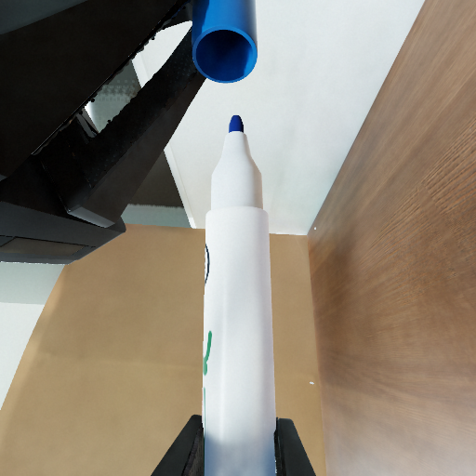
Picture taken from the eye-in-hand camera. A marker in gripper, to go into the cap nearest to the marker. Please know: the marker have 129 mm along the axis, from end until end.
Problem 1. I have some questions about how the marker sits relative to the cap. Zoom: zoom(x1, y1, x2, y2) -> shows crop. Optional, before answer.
zoom(90, 0, 350, 260)
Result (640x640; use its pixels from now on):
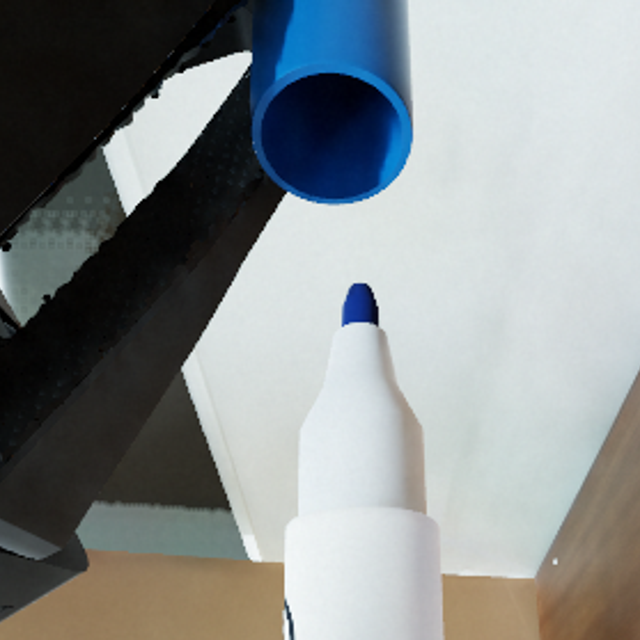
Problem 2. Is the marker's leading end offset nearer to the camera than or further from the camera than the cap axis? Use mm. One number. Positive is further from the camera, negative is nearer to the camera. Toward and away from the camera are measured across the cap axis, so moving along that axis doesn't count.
9.6
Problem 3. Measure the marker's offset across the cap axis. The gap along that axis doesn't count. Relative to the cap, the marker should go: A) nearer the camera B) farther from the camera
A
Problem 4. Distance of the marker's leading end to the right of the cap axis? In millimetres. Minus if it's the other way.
2.6
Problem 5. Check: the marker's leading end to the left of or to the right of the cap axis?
Right
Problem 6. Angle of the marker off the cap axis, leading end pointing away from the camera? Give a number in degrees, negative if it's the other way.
1
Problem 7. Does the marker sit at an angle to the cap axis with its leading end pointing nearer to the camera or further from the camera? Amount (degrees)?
Further, 1°
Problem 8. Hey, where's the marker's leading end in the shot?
[360, 284]
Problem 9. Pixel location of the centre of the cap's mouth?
[332, 143]
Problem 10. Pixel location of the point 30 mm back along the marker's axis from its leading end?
[362, 552]
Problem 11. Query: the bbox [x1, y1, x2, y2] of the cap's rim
[260, 74, 403, 198]
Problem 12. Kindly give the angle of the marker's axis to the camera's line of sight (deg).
53°
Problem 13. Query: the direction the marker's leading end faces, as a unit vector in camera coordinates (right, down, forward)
[-0.01, -0.98, 0.17]
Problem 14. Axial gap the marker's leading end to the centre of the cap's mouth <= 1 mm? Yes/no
No
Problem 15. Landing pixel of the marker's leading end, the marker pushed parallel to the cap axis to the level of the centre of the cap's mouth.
[358, 218]
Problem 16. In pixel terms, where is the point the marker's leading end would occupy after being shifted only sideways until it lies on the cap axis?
[333, 218]
